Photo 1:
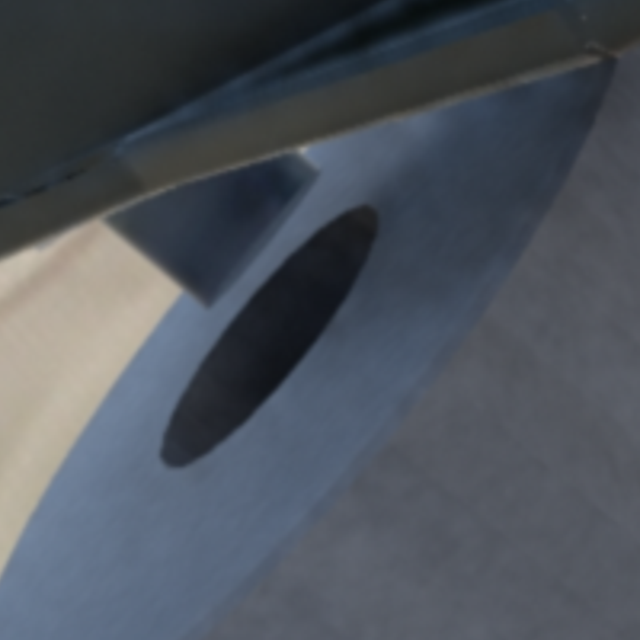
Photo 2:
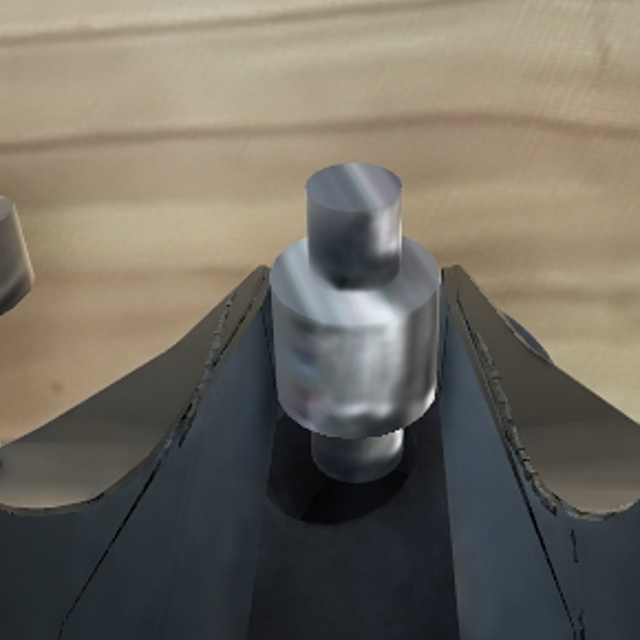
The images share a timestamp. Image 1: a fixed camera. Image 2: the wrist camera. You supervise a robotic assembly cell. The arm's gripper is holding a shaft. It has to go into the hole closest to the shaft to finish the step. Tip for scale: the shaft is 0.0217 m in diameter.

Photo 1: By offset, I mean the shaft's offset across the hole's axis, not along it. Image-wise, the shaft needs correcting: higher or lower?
Lower
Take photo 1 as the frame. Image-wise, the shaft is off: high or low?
High
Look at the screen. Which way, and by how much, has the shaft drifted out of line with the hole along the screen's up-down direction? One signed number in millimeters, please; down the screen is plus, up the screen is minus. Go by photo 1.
-5.1 mm
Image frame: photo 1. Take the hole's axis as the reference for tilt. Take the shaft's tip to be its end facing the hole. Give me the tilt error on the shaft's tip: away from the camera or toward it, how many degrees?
Toward the camera, 15.6°
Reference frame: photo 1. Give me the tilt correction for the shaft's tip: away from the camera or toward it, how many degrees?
Away from the camera, 15.6°
